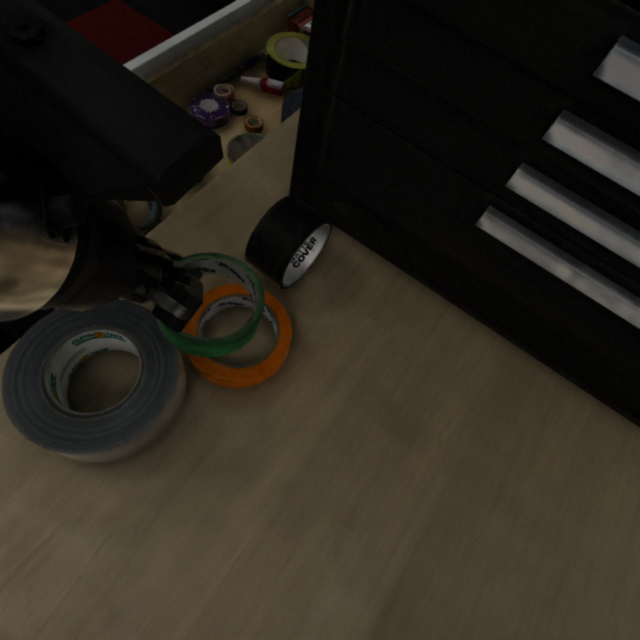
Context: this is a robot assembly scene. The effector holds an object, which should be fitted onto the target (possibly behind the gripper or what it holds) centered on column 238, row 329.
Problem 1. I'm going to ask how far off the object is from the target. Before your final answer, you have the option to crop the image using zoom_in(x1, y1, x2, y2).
zoom_in(40, 170, 360, 490)
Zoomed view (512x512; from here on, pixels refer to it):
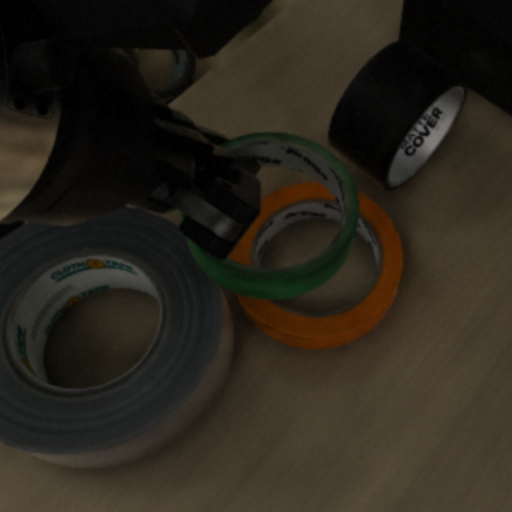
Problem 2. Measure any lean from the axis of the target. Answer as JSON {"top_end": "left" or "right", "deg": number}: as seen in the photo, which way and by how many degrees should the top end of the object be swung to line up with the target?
{"top_end": "left", "deg": 3}
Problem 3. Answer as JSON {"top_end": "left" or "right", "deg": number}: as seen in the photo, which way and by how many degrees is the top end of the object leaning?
{"top_end": "right", "deg": 3}
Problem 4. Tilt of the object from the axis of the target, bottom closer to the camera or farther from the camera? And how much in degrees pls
1 degree closer
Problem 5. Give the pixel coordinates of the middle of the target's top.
(317, 255)
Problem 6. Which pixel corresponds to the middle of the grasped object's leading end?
(273, 224)
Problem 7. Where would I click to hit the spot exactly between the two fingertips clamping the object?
(234, 166)
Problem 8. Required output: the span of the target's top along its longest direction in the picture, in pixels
175
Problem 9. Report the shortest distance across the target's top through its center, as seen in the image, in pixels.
156
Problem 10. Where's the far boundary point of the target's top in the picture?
(309, 180)
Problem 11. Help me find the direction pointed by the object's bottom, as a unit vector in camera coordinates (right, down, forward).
[-0.21, 0.45, 0.87]
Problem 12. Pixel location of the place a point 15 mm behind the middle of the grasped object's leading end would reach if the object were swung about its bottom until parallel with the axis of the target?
(271, 212)
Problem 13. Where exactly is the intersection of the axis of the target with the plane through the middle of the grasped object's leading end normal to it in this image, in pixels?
(316, 220)
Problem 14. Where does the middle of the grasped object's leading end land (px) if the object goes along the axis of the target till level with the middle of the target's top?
(278, 259)
